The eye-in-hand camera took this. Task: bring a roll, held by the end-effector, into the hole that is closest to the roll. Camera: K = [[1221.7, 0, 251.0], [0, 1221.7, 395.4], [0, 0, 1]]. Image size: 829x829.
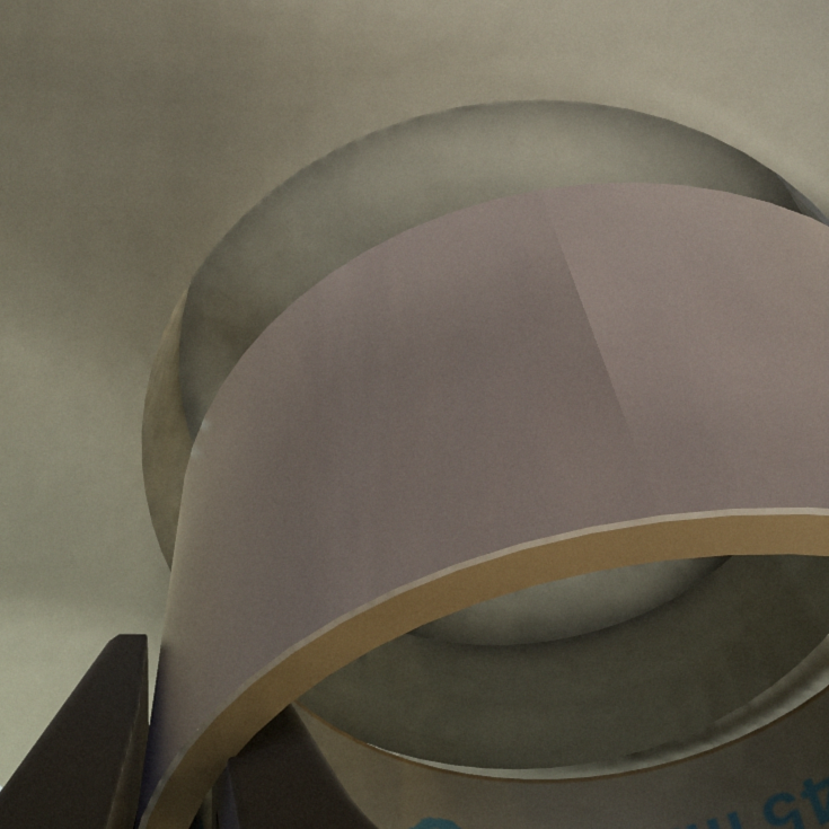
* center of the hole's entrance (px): (510, 477)
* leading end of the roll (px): (569, 544)
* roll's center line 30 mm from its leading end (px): (629, 773)
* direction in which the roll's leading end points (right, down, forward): [0.04, -0.56, 0.83]
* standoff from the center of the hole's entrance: 9.9 mm
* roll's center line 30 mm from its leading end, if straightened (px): (612, 733)
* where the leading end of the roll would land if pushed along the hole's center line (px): (558, 498)

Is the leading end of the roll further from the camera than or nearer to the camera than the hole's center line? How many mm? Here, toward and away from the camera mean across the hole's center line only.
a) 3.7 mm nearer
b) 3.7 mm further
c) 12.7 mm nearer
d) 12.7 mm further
b

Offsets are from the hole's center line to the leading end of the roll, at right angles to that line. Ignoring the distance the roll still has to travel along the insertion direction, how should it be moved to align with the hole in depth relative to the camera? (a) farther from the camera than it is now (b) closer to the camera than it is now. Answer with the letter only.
b

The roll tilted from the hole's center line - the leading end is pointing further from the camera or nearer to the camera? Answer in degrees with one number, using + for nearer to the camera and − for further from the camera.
9.5

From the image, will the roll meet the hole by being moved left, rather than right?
Yes

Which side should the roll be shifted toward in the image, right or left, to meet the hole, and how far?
Left, 4.8 mm
